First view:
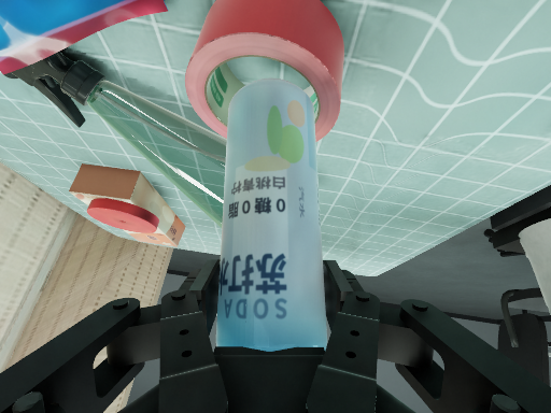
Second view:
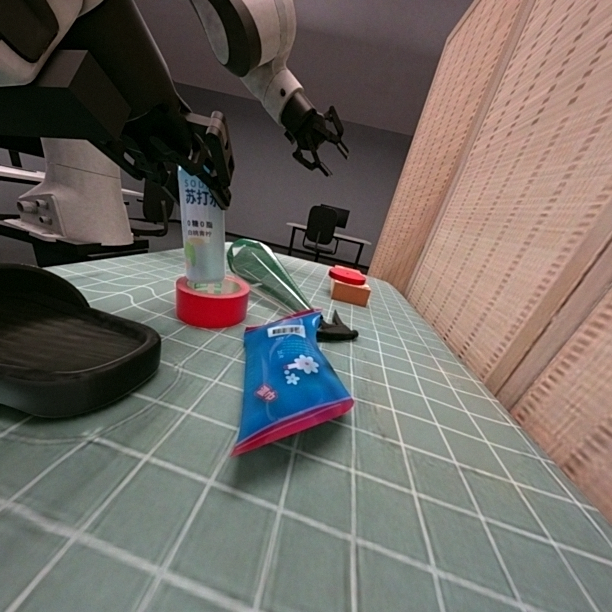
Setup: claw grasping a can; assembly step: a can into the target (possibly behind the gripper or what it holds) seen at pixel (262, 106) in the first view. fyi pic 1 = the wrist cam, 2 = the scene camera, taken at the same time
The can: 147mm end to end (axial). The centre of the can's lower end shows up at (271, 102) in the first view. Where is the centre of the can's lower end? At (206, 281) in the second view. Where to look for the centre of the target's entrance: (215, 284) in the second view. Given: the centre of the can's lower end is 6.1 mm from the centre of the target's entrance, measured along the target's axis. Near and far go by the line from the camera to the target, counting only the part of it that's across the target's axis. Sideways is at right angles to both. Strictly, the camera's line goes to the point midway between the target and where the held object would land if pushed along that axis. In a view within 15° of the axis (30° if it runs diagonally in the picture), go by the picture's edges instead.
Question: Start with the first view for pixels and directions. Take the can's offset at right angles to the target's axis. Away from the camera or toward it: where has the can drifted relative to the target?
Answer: Toward it

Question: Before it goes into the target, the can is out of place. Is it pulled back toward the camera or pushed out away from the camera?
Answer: Pulled back

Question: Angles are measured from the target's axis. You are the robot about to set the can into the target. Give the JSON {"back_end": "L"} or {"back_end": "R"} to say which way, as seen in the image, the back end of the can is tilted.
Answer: {"back_end": "R"}

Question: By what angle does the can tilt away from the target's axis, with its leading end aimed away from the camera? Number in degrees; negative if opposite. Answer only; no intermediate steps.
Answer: -4

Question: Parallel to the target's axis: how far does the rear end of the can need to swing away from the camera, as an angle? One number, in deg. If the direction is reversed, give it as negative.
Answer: -4

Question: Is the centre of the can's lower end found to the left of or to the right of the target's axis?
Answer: Right

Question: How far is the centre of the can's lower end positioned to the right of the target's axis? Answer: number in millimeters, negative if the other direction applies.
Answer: +5.2
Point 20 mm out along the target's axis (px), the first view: (256, 130)
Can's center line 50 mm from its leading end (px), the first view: (271, 176)
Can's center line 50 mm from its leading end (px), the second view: (205, 245)
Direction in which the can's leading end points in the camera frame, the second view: [-0.08, 0.96, 0.27]
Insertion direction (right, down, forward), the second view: [-0.22, 0.90, 0.37]
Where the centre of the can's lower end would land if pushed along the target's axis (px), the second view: (206, 285)
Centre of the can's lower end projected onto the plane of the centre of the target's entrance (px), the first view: (272, 95)
